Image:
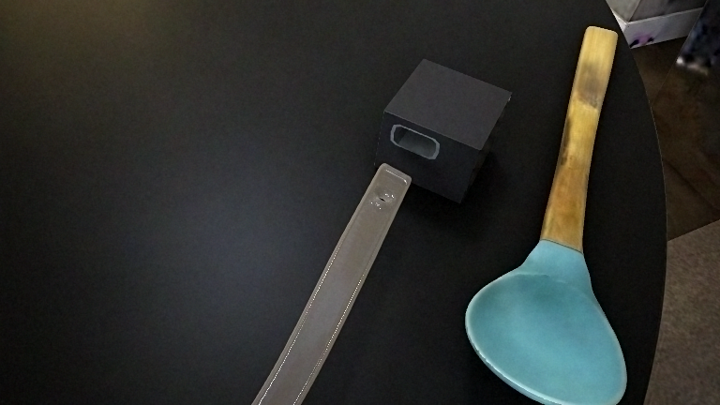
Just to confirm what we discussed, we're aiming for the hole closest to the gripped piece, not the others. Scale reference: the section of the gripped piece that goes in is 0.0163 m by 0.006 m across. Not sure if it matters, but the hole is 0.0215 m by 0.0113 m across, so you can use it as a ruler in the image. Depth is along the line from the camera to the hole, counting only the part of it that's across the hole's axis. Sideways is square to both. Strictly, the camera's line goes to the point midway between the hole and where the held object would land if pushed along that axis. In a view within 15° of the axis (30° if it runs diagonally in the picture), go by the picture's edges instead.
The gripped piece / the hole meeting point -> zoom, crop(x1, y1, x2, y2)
crop(300, 110, 470, 280)
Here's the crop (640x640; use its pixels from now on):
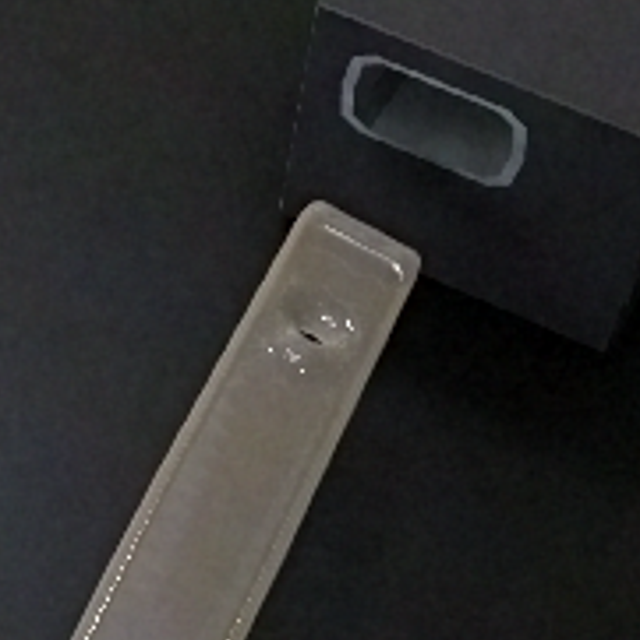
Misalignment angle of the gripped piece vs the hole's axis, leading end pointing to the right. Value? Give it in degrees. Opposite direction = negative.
-4
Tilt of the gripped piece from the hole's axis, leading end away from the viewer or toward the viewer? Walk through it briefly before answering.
Leading end at (363, 235)
50 mm back along its center line: (217, 511)
If it were straight, that would be at (172, 520)
The difference has a component of 29.2 px toward the viewer
At about 5.35 px/mm, that's 29.2 / 5.35 = 5.5 mm
Its rear end leans asin(5.5 / 50) = 6° that way, so its leading end points away from the viewer
=> Away
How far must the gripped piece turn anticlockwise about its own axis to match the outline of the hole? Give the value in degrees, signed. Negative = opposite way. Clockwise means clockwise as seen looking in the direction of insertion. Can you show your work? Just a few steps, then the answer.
Across its leading end, its midline runs from (306, 204) to (420, 266)
Matched to the hole, that would run from (302, 214) to (424, 257)
So it's rolled about 12° clockwise
=> 12
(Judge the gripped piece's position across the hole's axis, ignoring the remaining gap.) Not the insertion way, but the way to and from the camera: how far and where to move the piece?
5.7 mm closer to the camera
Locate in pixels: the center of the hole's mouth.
(431, 121)
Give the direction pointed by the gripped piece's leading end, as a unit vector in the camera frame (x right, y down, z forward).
[0.35, -0.62, 0.70]
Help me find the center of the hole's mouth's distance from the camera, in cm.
28.3 cm
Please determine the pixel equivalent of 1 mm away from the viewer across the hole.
5.9
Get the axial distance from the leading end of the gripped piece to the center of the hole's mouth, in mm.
17.2 mm
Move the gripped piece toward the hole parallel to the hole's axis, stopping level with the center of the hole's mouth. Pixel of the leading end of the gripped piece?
(419, 152)
